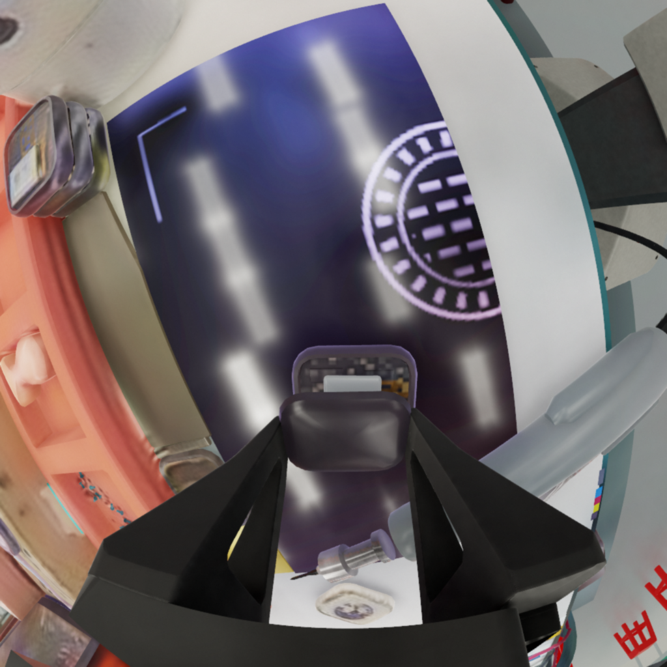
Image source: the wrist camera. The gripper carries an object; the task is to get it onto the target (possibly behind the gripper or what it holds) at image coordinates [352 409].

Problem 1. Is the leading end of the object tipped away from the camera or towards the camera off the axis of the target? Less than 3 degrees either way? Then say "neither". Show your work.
If it were straight, the object would be seen about 31° from end-on
It's seen about 44° from end-on
Its back end leans 44 - 31 = 13° away from the camera, so its leading end points towards the camera
=> Towards
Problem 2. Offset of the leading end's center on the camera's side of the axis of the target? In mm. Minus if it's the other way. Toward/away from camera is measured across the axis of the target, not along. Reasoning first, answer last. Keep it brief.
Leading end at [345, 432], target at [352, 409]
Gap along the axis ≈ 7.9 mm
Pushed straight on, it lands at [346, 421]
Its miss has a component of 12.0 px away from the camera
Scale that way ≈ 2.46 px/mm
Offset = 12.0 / 2.46 = 4.9 mm
=> -4.9
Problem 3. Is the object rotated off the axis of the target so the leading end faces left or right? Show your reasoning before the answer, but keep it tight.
Leading end at [345, 432]
10 mm back along its center line: [345, 454]
If it were straight, that would be at [344, 449]
The difference has a component of 0.9 px right
At about 3.21 px/mm, that's 0.9 / 3.21 = 0.3 mm
Its back end leans asin(0.3 / 10) = 2° that way, so its leading end points left
=> Left
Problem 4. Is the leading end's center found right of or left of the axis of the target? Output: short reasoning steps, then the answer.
Leading end at [345, 432], target at [352, 409]
Gap along the axis ≈ 7.9 mm
Pushed straight on, it lands at [346, 421]
Its miss has a component of 5.9 px left
Scale that way ≈ 2.82 px/mm
Offset = 5.9 / 2.82 = 2.1 mm
=> Left
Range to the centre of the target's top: 11.7 cm
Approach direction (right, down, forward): [0.06, -0.24, 0.97]
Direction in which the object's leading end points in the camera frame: [0.03, -0.45, 0.89]
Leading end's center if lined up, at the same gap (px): [352, 420]
